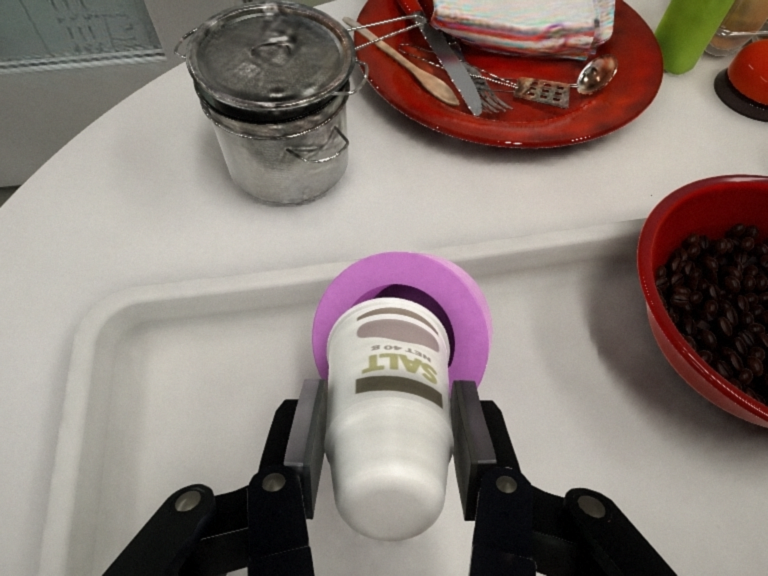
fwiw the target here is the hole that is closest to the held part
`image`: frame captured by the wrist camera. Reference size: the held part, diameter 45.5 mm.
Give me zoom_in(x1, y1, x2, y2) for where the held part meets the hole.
zoom_in(190, 200, 530, 540)
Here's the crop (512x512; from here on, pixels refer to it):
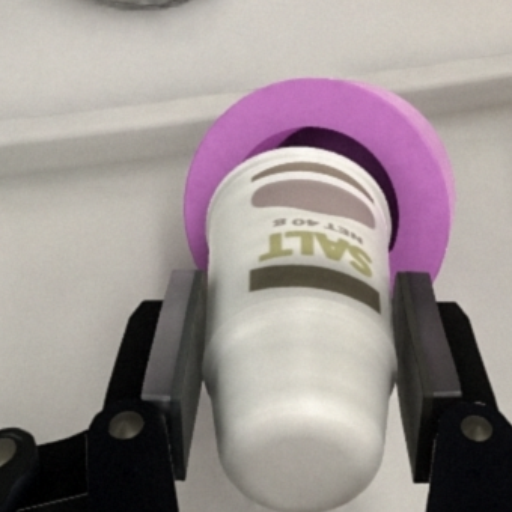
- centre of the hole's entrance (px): (310, 214)
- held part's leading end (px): (298, 226)
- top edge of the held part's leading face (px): (298, 145)
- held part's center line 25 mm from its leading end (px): (299, 291)
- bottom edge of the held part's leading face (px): (298, 298)
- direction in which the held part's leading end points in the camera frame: [0.00, -0.46, 0.89]
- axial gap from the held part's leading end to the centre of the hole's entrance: 13.1 mm
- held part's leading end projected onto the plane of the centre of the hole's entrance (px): (310, 217)
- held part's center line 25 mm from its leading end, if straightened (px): (271, 246)
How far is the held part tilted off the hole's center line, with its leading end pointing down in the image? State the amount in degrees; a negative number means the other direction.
-24
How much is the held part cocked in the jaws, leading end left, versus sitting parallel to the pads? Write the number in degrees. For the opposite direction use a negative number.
0
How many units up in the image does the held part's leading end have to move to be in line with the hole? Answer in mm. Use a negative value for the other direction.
0.9
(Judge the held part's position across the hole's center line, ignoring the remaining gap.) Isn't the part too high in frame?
No
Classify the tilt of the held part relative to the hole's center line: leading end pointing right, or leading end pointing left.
left
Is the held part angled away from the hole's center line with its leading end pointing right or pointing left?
left
